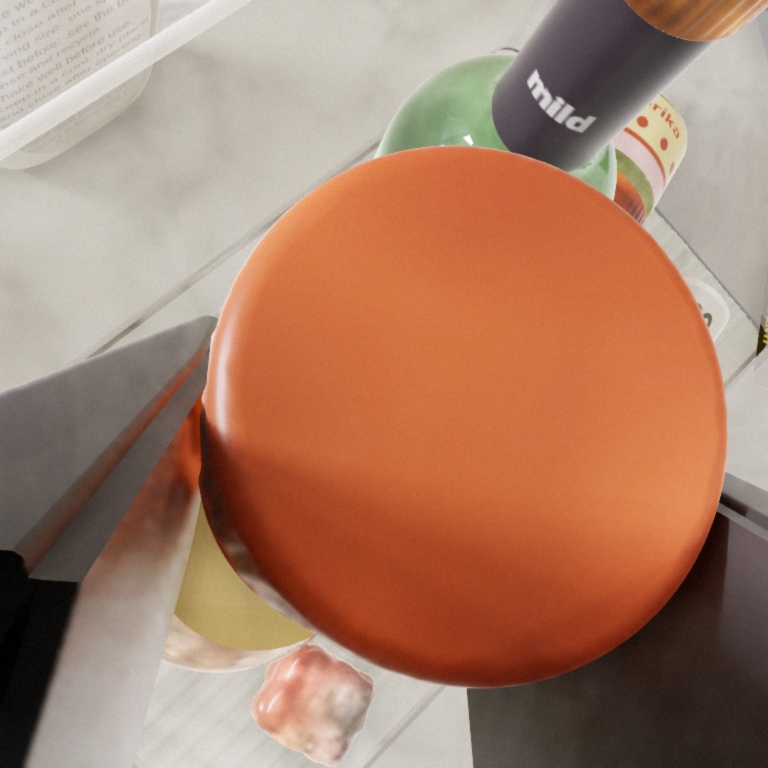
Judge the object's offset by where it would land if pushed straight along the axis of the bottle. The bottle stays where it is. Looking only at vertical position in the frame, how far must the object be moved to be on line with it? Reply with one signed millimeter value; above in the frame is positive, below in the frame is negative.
-5.1 mm
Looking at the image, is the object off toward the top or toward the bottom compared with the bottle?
It's off toward the top of the image.
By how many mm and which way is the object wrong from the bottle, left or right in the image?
5.8 mm right
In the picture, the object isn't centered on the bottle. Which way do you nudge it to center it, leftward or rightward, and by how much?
Leftward, 5.8 mm
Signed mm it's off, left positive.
-5.8 mm
